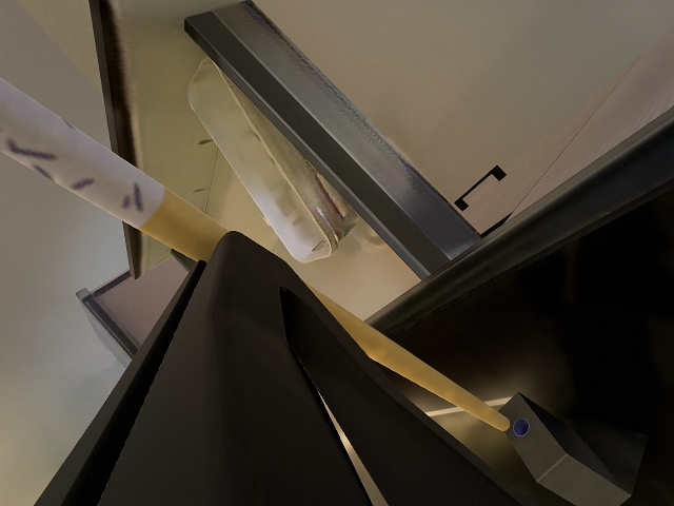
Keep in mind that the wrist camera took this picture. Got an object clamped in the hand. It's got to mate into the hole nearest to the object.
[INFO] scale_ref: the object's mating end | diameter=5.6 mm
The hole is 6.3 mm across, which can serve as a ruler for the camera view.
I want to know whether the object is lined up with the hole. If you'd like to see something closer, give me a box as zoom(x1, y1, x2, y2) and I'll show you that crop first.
zoom(440, 360, 550, 470)
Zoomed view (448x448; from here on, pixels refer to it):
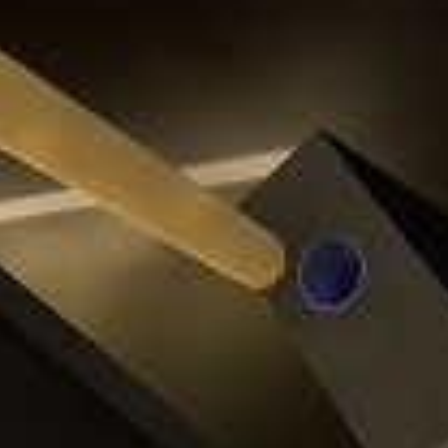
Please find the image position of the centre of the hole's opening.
(330, 272)
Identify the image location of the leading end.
(260, 260)
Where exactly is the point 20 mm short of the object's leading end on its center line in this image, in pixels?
(173, 206)
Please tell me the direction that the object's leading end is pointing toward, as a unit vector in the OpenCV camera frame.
[0.62, 0.48, 0.61]
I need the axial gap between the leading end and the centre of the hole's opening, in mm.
4.3
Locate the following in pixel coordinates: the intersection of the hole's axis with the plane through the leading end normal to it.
(300, 253)
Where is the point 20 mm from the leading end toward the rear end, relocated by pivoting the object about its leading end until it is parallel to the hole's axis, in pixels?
(114, 167)
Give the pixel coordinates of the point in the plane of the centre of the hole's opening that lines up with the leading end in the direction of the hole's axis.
(290, 279)
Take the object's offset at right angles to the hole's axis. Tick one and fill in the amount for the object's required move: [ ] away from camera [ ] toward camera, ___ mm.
Toward camera, 3.5 mm
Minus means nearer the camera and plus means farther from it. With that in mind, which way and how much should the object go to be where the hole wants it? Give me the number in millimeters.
-3.5 mm
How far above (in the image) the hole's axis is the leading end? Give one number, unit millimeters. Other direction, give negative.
-2.6
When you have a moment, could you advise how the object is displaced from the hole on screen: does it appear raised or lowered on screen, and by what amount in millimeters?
Lowered, 2.6 mm
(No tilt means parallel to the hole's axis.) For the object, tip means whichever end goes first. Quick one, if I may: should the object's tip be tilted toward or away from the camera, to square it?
Toward
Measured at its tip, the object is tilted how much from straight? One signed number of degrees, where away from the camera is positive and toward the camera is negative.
+20°
